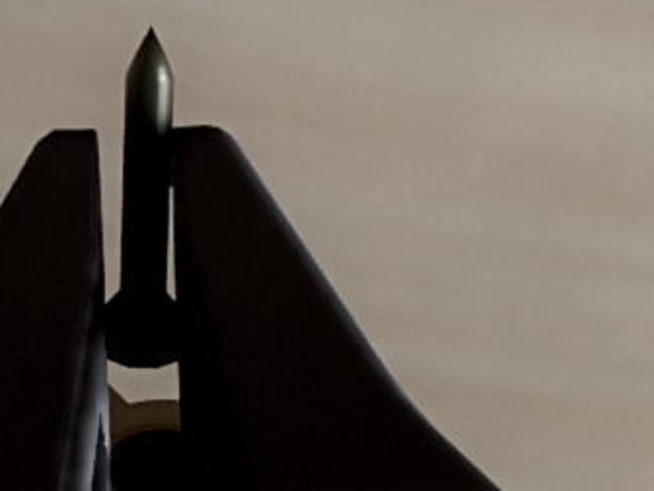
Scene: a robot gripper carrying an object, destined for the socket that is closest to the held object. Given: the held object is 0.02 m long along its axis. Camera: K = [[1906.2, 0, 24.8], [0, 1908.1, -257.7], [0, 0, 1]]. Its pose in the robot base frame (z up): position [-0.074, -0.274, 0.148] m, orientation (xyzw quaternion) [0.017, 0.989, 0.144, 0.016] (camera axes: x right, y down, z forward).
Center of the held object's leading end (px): [141, 338]
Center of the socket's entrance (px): [156, 463]
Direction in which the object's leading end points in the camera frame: [-0.01, 0.95, 0.30]
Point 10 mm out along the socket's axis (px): [142, 319]
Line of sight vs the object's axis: 55°
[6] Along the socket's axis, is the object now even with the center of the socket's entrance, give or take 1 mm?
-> No
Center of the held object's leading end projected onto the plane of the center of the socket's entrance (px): [156, 482]
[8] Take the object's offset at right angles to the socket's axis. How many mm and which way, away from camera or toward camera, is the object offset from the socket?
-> 1.8 mm toward the camera.
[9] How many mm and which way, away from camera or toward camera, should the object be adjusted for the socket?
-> 1.8 mm away from the camera.
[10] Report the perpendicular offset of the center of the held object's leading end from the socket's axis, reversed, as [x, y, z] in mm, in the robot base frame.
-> [-0.1, 0.0, -1.8]
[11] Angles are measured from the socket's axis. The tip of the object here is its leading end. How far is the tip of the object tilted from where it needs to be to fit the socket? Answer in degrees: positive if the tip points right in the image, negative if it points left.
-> -6°
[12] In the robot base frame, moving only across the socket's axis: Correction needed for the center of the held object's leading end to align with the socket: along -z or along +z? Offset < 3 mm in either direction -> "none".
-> none
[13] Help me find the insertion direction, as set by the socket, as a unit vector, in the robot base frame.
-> [-0.07, 1.00, 0.00]
